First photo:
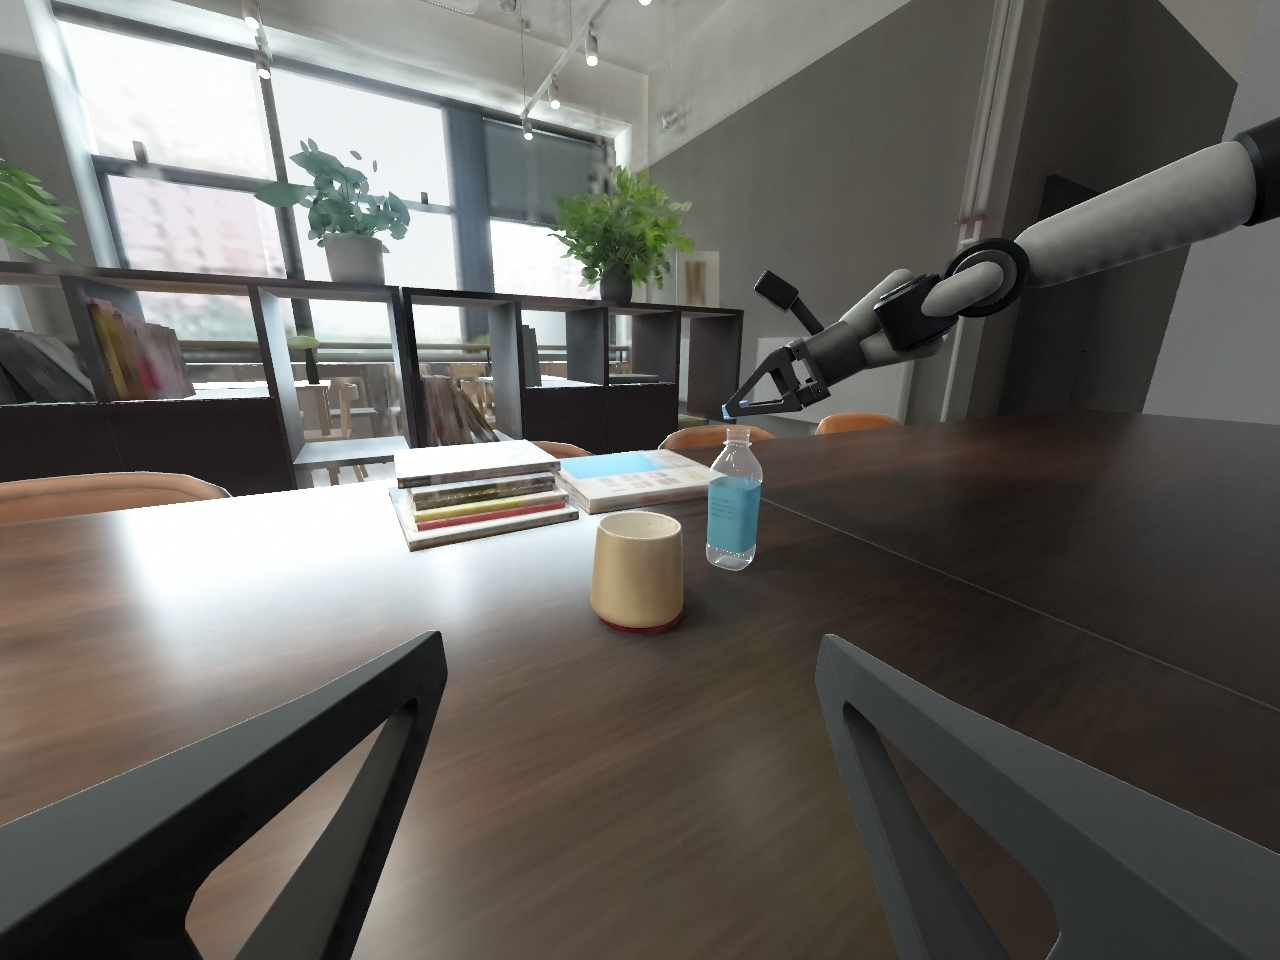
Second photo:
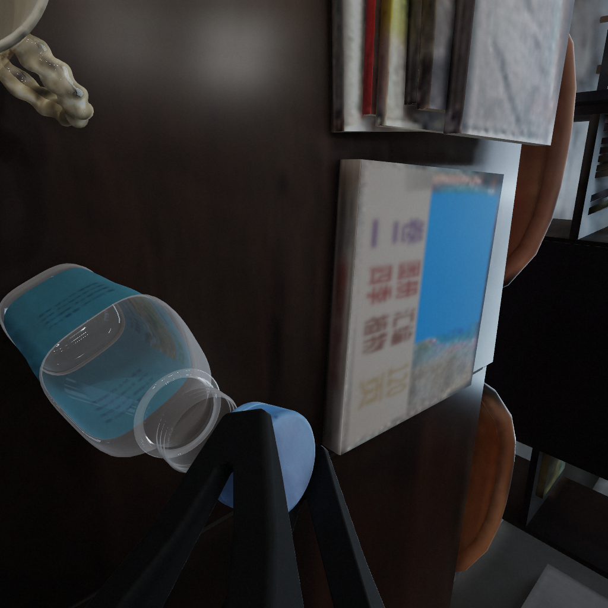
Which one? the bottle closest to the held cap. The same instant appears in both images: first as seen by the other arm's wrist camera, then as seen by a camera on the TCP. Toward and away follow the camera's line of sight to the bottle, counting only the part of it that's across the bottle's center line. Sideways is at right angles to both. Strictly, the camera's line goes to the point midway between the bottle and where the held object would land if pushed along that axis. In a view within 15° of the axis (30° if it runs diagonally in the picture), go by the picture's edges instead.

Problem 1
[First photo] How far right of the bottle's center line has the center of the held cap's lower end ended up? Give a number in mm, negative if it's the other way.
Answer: -2

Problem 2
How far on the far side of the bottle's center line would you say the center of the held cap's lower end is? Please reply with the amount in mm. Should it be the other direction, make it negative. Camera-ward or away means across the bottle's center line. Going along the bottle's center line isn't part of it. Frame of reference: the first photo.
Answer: 6

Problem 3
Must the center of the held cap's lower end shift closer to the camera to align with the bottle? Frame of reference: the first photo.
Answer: Yes

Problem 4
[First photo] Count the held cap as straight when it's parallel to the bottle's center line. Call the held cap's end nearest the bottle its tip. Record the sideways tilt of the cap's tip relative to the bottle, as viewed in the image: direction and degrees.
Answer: Right, 13°

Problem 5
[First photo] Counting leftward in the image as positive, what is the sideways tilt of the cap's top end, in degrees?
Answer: 13°

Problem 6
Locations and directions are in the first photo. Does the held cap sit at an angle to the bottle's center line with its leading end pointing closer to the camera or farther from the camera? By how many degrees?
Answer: Closer, 1°
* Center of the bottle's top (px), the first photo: (738, 429)
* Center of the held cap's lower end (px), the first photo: (737, 416)
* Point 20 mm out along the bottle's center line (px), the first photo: (739, 411)
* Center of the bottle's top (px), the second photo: (205, 434)
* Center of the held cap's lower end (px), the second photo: (246, 452)
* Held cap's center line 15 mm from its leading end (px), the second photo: (283, 465)
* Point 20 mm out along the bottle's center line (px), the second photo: (242, 464)
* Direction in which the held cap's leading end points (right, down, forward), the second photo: [-0.78, -0.03, 0.62]
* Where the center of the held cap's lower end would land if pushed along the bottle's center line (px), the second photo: (221, 432)
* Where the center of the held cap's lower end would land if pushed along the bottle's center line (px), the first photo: (736, 428)

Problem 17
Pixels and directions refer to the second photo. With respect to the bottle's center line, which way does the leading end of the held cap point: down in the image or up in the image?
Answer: Down

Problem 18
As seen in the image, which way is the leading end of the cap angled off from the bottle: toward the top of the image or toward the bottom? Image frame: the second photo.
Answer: bottom

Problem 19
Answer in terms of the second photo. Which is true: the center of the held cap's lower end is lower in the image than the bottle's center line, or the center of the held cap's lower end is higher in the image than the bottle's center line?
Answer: Higher

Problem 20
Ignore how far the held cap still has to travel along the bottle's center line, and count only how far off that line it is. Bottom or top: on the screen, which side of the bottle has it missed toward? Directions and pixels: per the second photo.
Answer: top
